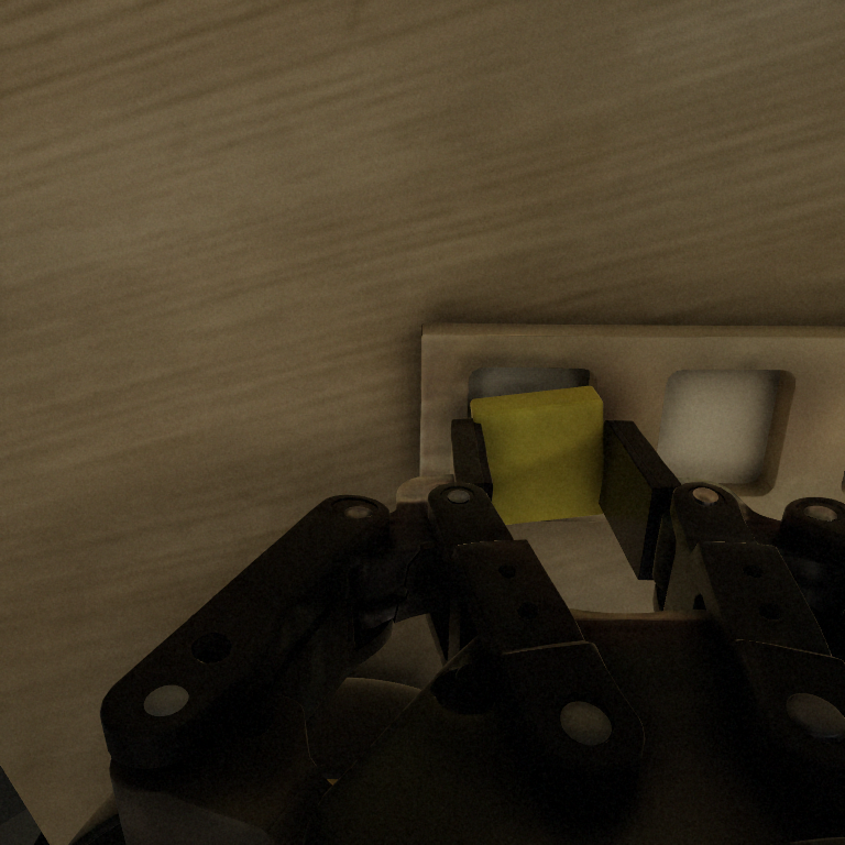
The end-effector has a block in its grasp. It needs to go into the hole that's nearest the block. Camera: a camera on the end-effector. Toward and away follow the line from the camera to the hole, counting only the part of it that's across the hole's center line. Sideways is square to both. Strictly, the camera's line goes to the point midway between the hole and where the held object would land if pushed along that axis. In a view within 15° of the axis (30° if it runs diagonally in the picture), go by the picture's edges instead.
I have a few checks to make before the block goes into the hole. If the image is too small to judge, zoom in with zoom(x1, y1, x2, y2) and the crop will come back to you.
zoom(360, 260, 640, 540)
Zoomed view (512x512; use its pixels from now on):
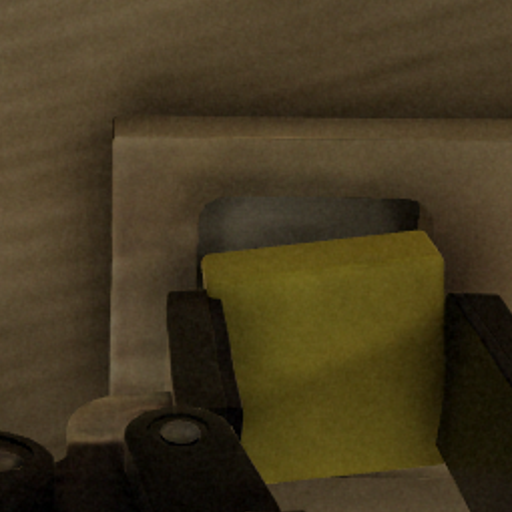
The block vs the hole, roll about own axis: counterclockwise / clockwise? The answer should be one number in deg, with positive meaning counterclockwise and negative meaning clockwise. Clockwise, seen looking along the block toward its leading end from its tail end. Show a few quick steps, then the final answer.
Across its leading end, its midline runs from (210, 355) to (427, 331)
Matched to the hole, that would run from (209, 342) to (427, 344)
So it's rolled about 7° counterclockwise
Answer: +7
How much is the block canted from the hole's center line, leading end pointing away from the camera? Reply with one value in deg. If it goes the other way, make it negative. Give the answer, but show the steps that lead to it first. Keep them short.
If it were straight, the block would be seen about 24° from end-on
It's seen about 27° from end-on
Its tail end leans 27 - 24 = 3° away from the camera, so its leading end points towards the camera
Answer: -3
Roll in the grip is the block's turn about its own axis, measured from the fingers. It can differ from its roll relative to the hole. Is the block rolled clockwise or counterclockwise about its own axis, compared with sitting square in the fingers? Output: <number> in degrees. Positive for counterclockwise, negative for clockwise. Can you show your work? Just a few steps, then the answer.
Across its leading end, its midline runs from (210, 355) to (427, 331)
Square in the fingers, that would run from (209, 343) to (427, 343)
So it's rolled about 7° counterclockwise
Answer: +7
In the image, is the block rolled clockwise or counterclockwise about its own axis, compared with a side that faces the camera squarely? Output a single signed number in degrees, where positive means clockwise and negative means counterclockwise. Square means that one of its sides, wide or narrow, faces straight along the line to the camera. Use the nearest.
+16
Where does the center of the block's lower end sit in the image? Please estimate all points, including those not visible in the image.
(318, 343)
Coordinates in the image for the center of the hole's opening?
(308, 316)
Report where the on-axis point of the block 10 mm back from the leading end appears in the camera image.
(330, 375)
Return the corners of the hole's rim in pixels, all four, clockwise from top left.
(198, 195), (436, 199), (411, 430), (189, 426)
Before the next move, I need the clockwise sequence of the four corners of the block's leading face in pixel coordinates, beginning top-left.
(200, 252), (425, 226), (429, 428), (219, 451)
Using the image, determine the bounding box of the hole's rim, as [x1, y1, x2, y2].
[189, 195, 436, 430]
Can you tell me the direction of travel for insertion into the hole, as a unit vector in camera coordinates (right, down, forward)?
[0.01, -0.35, 0.94]
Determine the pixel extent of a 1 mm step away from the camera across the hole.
6.3
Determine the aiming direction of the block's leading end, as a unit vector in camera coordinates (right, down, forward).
[-0.02, -0.39, 0.92]
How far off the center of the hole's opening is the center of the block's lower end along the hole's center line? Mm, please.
9.4 mm
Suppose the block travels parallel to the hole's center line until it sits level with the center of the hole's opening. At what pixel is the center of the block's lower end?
(309, 318)
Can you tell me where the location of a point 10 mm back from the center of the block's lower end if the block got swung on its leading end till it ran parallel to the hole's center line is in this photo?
(329, 372)
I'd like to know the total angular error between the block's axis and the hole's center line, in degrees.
3 degrees
